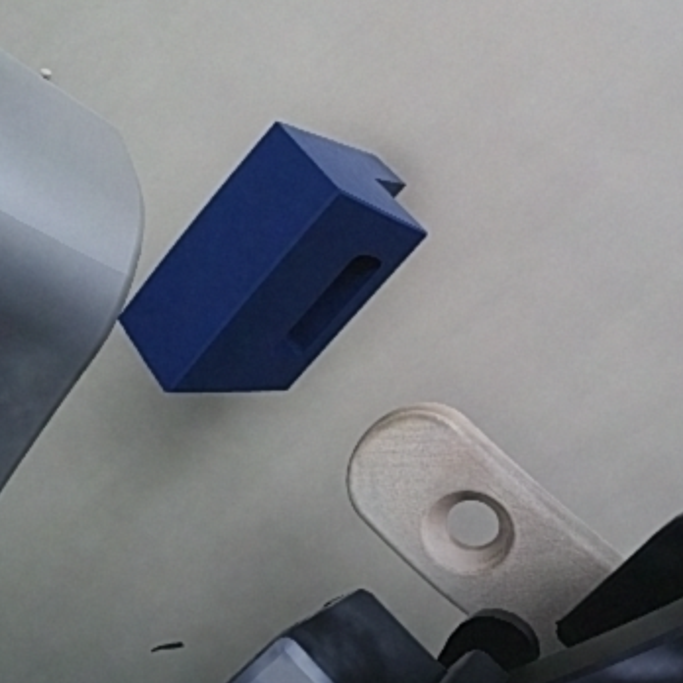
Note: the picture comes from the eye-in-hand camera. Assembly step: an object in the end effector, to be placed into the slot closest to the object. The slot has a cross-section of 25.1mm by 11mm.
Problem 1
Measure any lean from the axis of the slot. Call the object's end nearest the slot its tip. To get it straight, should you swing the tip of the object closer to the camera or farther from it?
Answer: farther
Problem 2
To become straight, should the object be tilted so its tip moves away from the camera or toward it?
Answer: It should be tilted so its tip moves away from the camera.
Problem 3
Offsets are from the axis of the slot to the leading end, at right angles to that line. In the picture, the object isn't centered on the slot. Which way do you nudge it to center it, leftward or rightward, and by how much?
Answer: Rightward, 7.5 mm
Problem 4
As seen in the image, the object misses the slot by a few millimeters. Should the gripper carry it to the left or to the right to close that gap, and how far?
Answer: To the right, 7.5 mm
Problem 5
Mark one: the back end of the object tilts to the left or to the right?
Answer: right
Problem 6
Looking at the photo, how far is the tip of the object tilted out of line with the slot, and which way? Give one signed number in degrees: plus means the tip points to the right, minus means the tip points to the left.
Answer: -3°
